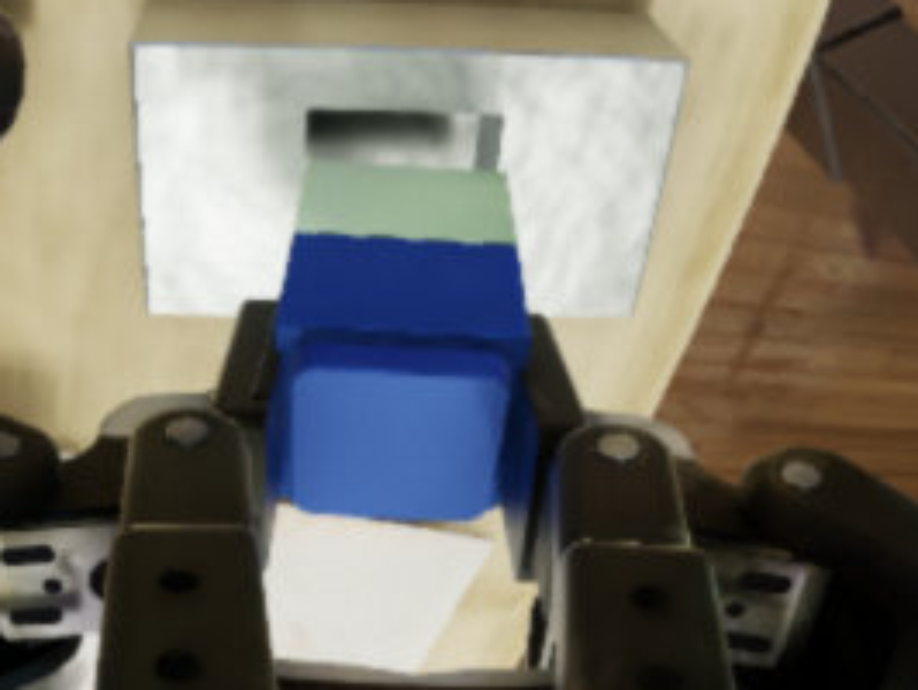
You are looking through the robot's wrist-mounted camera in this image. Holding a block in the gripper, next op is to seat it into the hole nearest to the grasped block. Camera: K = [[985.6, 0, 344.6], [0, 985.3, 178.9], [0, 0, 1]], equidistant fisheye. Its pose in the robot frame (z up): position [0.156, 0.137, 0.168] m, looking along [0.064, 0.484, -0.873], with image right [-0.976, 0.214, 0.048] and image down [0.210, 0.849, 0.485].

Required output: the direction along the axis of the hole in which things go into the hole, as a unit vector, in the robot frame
[0.00, 0.00, -1.00]
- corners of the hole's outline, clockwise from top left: [306, 108], [505, 113], [482, 278], [301, 277]
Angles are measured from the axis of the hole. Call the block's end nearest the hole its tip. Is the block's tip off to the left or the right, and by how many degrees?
The right, 5.7°
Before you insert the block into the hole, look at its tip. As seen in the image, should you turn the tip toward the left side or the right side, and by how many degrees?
The left side, 5.7 degrees
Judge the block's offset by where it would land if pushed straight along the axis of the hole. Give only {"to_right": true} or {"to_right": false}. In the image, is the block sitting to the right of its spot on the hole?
{"to_right": false}
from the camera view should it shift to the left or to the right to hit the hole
to the right
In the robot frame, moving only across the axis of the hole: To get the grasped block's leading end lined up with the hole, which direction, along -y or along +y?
-y
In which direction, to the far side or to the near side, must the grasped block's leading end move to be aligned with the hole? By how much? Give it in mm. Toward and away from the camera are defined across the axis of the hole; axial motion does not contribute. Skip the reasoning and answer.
near side, 3 mm
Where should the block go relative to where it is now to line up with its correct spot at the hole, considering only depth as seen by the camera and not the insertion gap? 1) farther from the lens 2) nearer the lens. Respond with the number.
2
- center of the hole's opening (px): [399, 198]
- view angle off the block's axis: 33.8°
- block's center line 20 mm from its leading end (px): [400, 325]
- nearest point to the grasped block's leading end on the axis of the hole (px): [406, 233]
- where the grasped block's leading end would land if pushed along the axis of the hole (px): [395, 213]
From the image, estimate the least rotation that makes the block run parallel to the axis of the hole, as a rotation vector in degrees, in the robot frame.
[0, -6, 0]
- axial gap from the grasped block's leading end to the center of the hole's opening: 11 mm
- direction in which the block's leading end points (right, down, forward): [0.05, -0.50, 0.87]
